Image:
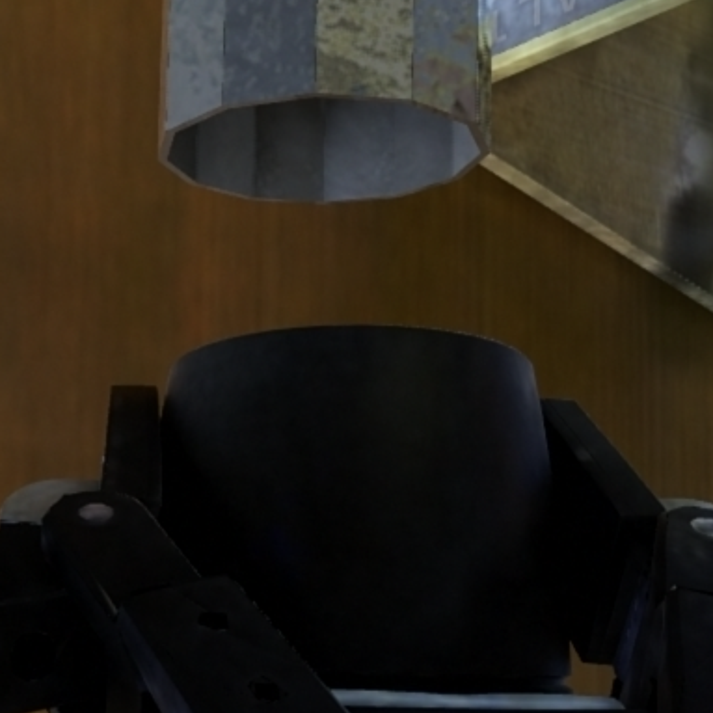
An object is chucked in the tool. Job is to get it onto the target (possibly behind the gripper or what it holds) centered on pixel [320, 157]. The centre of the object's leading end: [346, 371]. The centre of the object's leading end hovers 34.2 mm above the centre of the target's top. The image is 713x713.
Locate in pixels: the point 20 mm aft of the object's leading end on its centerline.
[346, 510]
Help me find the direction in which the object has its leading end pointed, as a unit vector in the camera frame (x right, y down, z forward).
[0.02, -0.98, 0.17]
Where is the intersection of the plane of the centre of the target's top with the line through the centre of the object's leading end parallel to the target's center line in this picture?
[348, 139]
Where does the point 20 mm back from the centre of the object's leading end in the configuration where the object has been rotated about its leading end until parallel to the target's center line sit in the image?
[344, 511]
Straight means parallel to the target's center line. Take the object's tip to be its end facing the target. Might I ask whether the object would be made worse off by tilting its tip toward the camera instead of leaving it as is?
No
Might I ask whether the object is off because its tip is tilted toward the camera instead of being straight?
No
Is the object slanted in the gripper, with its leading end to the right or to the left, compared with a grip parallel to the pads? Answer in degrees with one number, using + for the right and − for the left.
0
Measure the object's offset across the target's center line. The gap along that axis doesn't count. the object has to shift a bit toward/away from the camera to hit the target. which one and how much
away, 7.4 mm
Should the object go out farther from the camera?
Yes
